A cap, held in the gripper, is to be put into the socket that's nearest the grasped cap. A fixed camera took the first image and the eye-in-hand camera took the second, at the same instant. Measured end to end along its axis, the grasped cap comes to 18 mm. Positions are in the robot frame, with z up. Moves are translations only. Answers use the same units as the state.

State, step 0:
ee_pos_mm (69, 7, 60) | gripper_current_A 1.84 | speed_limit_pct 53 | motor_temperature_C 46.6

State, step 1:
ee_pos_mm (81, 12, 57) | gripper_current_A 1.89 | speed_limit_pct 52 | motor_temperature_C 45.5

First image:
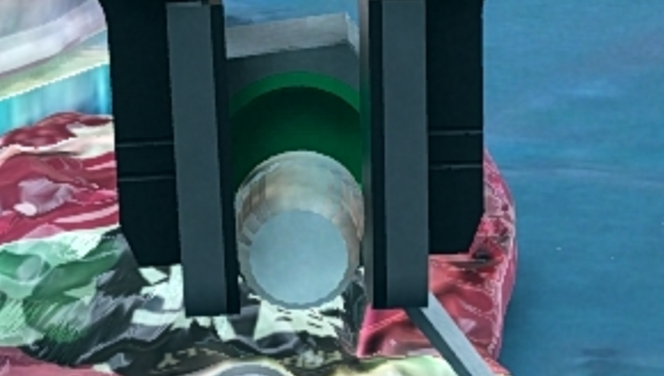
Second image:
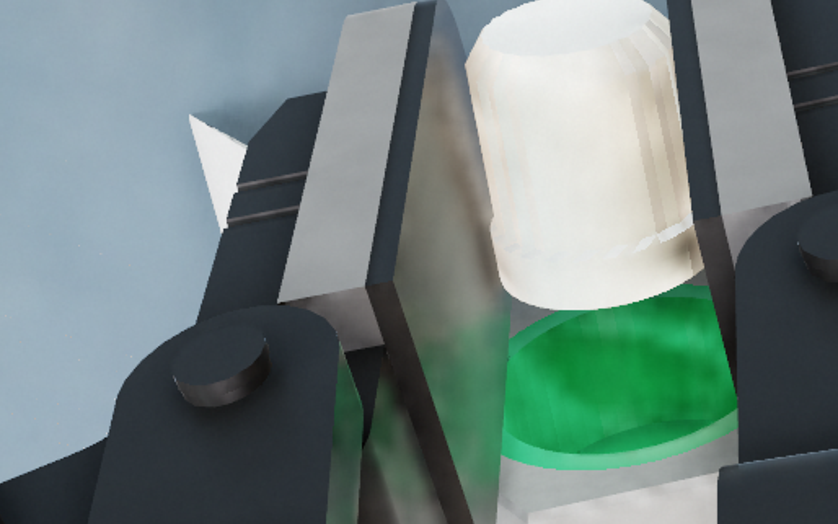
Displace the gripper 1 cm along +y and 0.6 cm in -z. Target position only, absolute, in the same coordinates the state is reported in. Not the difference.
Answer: (81, 22, 51)
